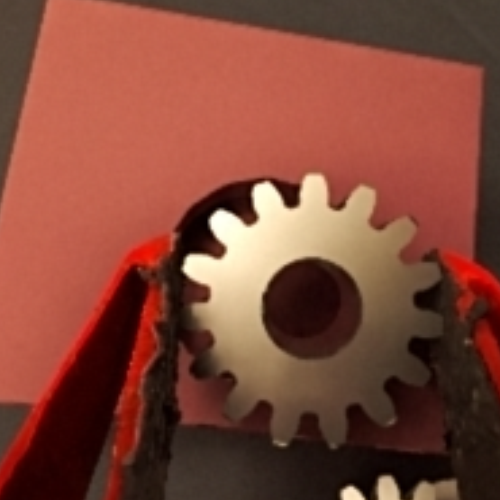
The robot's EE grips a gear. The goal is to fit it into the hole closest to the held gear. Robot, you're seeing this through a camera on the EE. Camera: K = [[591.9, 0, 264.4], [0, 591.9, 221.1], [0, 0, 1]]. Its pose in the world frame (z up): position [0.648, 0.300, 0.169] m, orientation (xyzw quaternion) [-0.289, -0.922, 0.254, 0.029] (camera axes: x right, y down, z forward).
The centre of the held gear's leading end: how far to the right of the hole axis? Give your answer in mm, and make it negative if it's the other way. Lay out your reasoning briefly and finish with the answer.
Leading end at [302, 299], hole at [265, 279]
Gap along the axis ≈ 7.6 mm
Pushed straight in, it lands at [296, 301]
Its miss has a component of 30.2 px right
Scale that way ≈ 4.73 px/mm
Offset = 30.2 / 4.73 = 6.4 mm
So: 6.4
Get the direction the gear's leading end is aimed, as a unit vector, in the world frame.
[-0.17, -0.39, -0.90]
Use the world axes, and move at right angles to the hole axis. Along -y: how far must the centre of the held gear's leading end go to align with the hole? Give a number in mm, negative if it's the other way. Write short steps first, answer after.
Move right ≈ -6.4 mm, along [-0.84, 0.51, -0.20]
Move toward the bottom of the picture ≈ -4.7 mm, along [0.55, 0.78, -0.30]
y: -6.4 × 0.51 + -4.7 × 0.78 = -6.9 mm
So: 6.9
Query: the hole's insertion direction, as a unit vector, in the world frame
[0.00, -0.36, -0.93]
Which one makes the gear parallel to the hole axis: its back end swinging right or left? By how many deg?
Right, 7°
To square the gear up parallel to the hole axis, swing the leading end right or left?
Left
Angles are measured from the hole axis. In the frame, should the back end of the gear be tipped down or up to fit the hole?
up
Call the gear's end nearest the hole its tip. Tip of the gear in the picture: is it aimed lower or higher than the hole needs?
higher
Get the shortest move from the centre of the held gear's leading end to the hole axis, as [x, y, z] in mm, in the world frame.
[2.8, -6.9, 2.7]
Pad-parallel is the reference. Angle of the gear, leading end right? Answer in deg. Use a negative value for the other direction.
0
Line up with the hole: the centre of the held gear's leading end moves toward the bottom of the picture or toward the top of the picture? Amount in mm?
Up, 4.7 mm
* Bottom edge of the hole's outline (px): [265, 387]
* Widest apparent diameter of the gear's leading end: 216 px
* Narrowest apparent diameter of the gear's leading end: 213 px
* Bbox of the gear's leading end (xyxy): [194, 193, 408, 408]
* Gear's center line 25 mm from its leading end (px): [311, 308]
